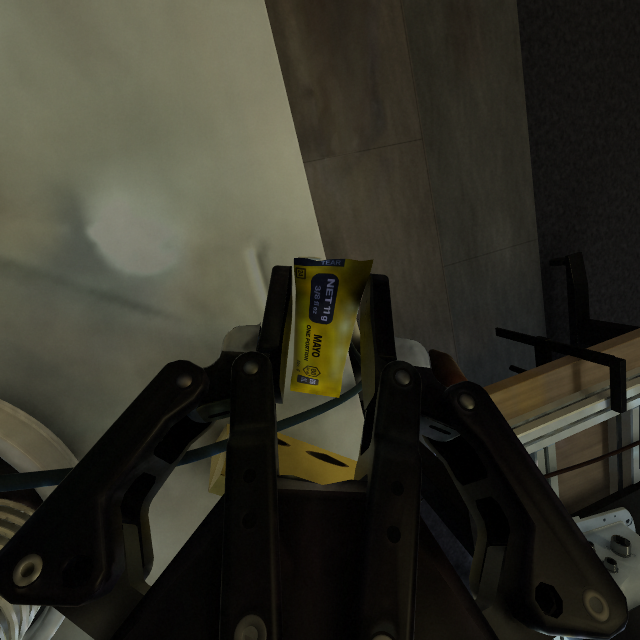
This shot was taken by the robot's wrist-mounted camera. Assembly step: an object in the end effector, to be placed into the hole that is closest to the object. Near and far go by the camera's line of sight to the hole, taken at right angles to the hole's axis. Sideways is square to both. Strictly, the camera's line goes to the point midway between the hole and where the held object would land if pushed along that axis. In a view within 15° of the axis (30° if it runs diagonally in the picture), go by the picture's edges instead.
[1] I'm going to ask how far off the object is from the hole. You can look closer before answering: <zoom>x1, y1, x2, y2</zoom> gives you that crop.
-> <zoom>140, 220, 480, 560</zoom>
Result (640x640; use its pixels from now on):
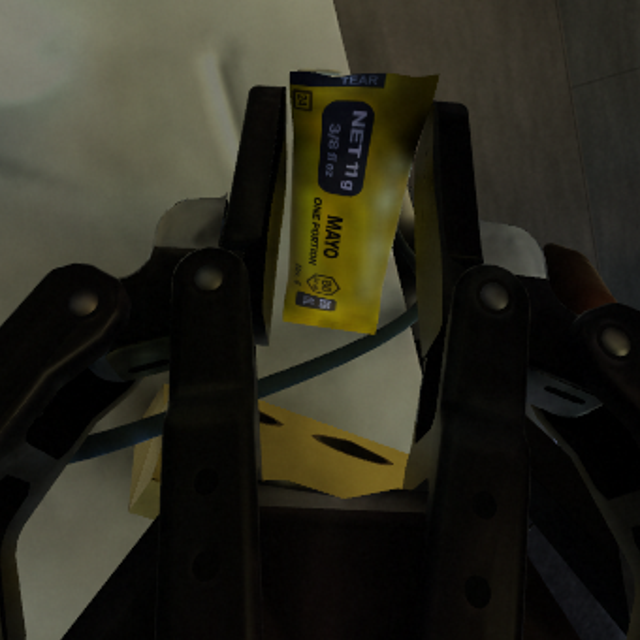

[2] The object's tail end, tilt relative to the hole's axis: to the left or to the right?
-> left

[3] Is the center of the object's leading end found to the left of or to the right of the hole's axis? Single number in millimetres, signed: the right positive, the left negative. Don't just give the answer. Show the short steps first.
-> Leading end at (328,327), hole at (239,408)
Gap along the axis ≈ 57.4 mm
Pushed straight in, it lands at (257,414)
Its miss has a component of 17.4 px to the right
Scale that way ≈ 2.76 px/mm
Offset = 17.4 / 2.76 = 6.3 mm
Answer: 6.3

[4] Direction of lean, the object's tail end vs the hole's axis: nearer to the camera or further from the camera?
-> nearer

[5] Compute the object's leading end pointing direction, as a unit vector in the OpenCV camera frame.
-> [-0.08, 0.67, 0.74]

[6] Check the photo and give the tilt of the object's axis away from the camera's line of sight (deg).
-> 30

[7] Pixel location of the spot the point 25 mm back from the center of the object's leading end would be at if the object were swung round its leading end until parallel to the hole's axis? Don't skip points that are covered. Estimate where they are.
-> (367,279)

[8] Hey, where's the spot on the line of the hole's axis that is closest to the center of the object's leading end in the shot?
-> (308,319)
